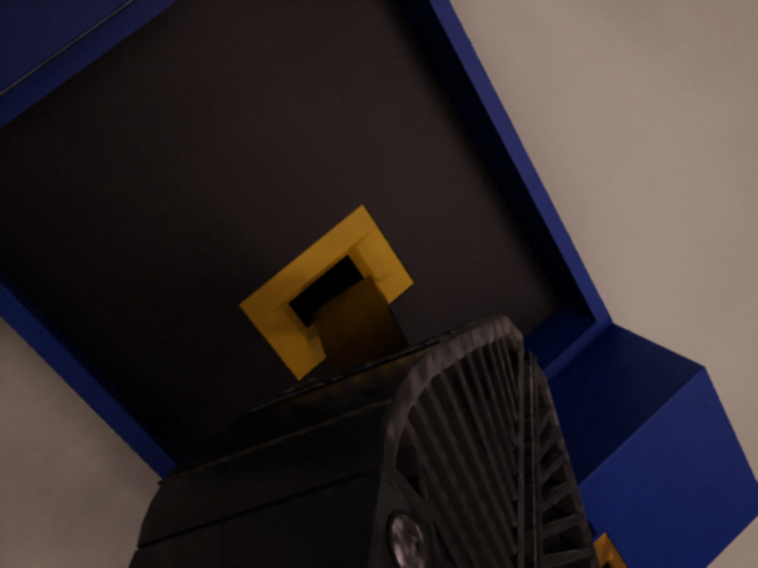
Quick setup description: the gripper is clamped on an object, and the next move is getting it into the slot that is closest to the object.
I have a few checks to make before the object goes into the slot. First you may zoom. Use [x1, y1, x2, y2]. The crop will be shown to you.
[190, 190, 450, 450]
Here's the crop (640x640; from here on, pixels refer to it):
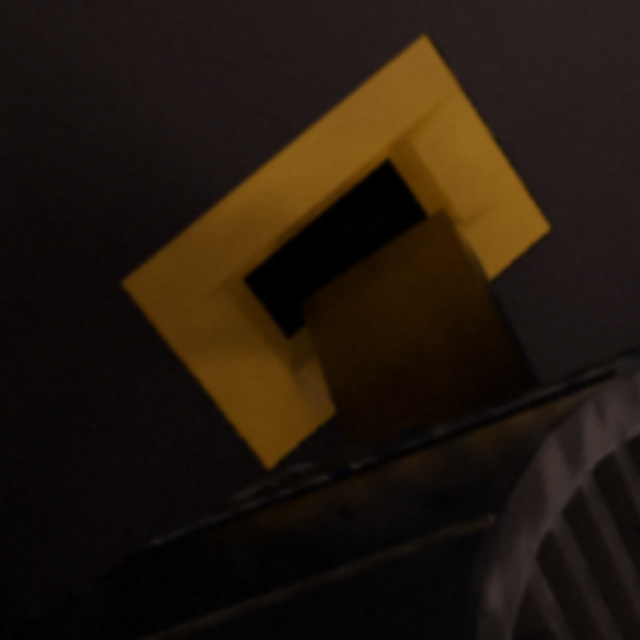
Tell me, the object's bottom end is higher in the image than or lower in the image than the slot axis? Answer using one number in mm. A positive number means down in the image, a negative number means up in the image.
0.8
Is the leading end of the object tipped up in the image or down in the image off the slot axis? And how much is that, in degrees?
up, 7°
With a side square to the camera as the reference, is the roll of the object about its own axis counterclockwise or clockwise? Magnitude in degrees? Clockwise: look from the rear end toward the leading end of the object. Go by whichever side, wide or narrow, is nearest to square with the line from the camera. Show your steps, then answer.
Across its leading end, its midline runs from [316, 326] to [460, 231]
Square to the camera, that would run from [308, 312] to [468, 246]
So it's rolled about 13° counterclockwise
=> counterclockwise, 13°
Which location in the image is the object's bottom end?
[388, 279]
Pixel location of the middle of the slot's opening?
[346, 255]
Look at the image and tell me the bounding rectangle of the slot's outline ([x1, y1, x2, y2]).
[231, 143, 457, 365]
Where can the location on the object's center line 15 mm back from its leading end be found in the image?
[433, 389]
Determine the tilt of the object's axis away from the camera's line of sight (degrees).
28°
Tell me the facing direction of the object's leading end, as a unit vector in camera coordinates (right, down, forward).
[-0.21, -0.42, 0.88]
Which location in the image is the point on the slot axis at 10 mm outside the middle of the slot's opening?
[410, 301]
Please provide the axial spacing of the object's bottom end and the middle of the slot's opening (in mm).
3.4 mm
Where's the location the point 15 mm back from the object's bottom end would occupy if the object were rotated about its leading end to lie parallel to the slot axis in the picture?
[491, 354]
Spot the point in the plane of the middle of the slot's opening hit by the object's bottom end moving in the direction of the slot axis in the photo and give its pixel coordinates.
[367, 263]
